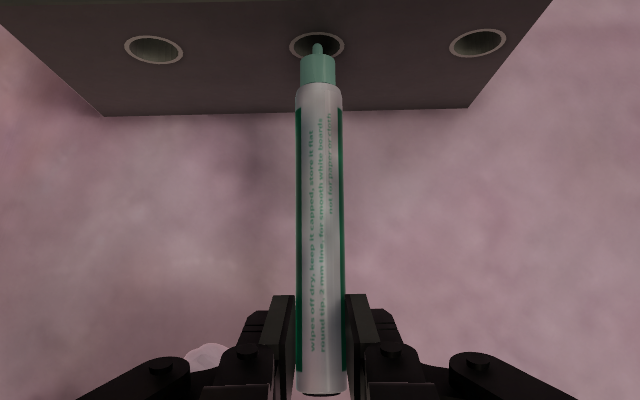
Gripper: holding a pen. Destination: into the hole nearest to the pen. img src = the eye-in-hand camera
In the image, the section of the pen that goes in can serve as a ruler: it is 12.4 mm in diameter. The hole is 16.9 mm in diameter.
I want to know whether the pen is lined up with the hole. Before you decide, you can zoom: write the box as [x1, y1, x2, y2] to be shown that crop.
[250, 0, 430, 180]
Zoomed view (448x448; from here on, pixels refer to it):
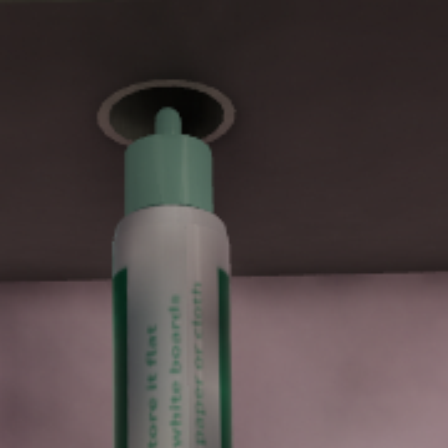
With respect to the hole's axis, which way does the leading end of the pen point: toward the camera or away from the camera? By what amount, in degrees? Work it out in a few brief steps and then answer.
Leading end at (167, 109)
30 mm back along its center line: (169, 304)
If it were straight, that would be at (174, 304)
The difference has a component of 0.4 px toward the camera
At about 2.63 px/mm, that's 0.4 / 2.63 = 0.2 mm
Its rear end leans asin(0.2 / 30) = 0° that way
Final answer: 0°
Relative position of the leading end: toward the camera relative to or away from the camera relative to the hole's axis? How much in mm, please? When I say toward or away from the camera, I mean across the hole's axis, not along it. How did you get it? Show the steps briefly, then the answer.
Leading end at (167, 109), hole at (166, 117)
Gap along the axis ≈ 0.4 mm
Pushed straight in, it lands at (167, 106)
Its miss has a component of 11.0 px toward the camera
Scale that way ≈ 3.58 px/mm
Offset = 11.0 / 3.58 = 3.1 mm
Final answer: toward, 3.1 mm
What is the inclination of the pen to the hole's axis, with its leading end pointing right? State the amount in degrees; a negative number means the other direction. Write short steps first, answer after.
Leading end at (167, 109)
30 mm back along its center line: (169, 304)
If it were straight, that would be at (174, 304)
The difference has a component of 4.4 px left
At about 7.17 px/mm, that's 4.4 / 7.17 = 0.6 mm
Its rear end leans asin(0.6 / 30) = 1° that way, so its leading end points right
Final answer: 1
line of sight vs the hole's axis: 60°
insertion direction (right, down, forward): [-0.03, -0.98, 0.21]
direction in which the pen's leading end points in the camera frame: [-0.01, -0.98, 0.22]
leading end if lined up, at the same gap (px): (166, 120)
